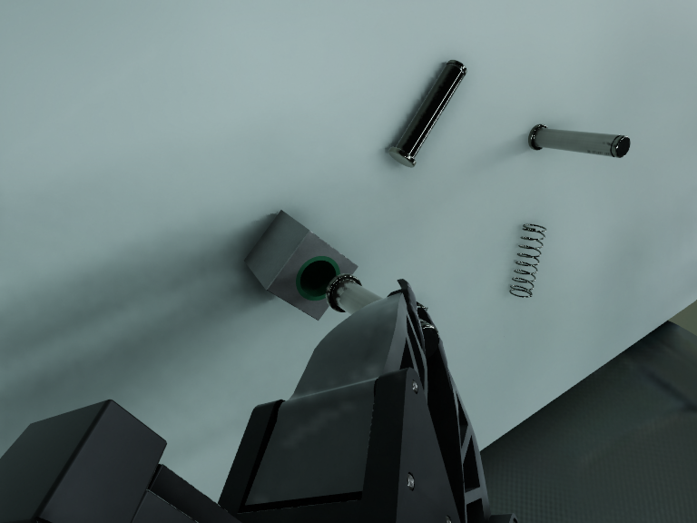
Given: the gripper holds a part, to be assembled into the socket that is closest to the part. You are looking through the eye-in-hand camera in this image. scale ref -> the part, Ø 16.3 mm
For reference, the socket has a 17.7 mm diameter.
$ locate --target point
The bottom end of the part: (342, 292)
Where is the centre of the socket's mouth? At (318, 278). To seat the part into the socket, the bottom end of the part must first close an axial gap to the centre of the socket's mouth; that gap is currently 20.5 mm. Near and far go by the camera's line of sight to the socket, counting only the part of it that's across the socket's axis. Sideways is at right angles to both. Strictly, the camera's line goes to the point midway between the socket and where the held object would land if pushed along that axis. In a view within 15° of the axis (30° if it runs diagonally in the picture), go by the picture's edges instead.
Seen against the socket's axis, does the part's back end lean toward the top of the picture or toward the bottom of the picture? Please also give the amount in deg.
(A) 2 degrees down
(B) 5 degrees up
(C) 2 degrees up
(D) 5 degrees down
B
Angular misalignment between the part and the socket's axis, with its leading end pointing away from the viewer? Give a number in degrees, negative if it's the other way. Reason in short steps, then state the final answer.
Leading end at (342, 292)
50 mm back along its center line: (409, 334)
If it were straight, that would be at (409, 351)
The difference has a component of 10.8 px toward the viewer
At about 2.22 px/mm, that's 10.8 / 2.22 = 4.9 mm
Its back end leans asin(4.9 / 50) = 6° that way, so its leading end points away from the viewer
=> +6
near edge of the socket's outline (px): (305, 267)
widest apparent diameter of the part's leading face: 39 px
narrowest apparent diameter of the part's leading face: 34 px
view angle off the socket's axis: 32 degrees
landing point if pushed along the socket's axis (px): (323, 274)
